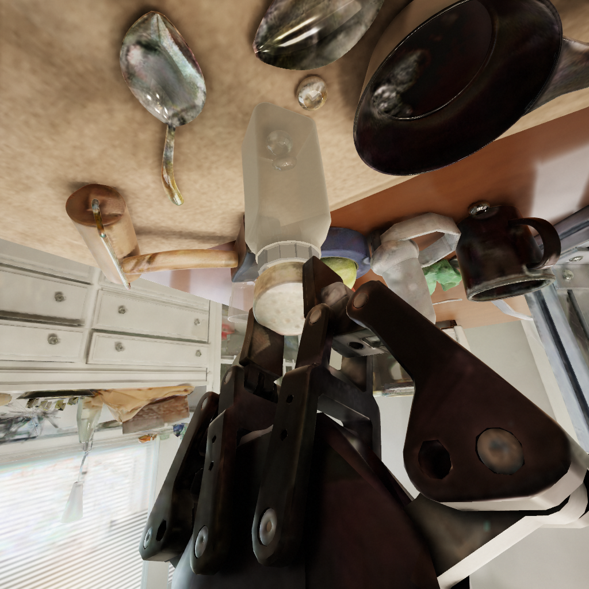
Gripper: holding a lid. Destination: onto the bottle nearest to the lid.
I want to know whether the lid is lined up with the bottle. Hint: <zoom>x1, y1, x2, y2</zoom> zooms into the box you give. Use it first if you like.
<zoom>240, 230, 350, 340</zoom>
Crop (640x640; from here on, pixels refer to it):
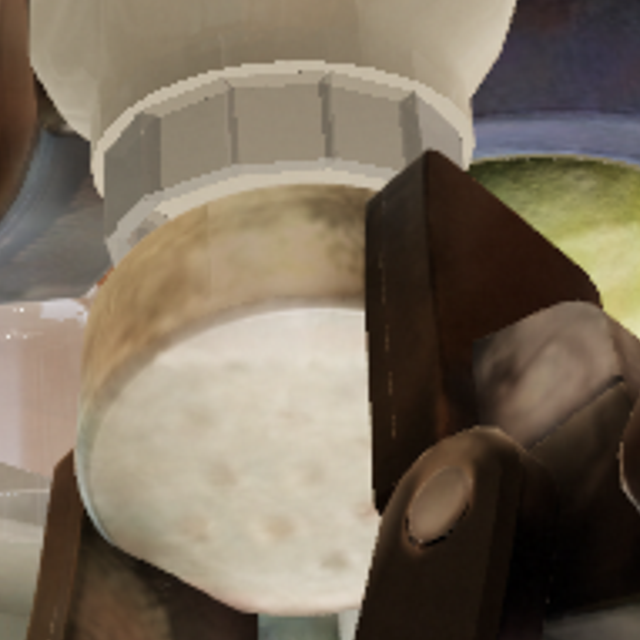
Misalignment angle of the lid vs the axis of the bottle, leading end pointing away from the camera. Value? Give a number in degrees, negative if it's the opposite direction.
25
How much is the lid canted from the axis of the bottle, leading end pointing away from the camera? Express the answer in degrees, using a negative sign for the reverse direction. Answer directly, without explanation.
25
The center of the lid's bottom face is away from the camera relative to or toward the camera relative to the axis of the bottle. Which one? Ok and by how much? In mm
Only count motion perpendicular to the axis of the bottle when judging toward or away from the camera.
Toward, 2 mm
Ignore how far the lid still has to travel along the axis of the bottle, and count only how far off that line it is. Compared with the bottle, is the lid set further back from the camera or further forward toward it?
Further forward
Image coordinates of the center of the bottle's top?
(289, 245)
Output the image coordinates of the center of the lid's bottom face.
(300, 350)
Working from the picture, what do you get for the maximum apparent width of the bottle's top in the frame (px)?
362 px
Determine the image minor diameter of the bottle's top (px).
152 px
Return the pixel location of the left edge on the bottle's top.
(107, 258)
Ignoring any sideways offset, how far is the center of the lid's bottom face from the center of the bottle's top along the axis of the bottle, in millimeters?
12 mm
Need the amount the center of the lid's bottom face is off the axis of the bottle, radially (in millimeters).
2 mm
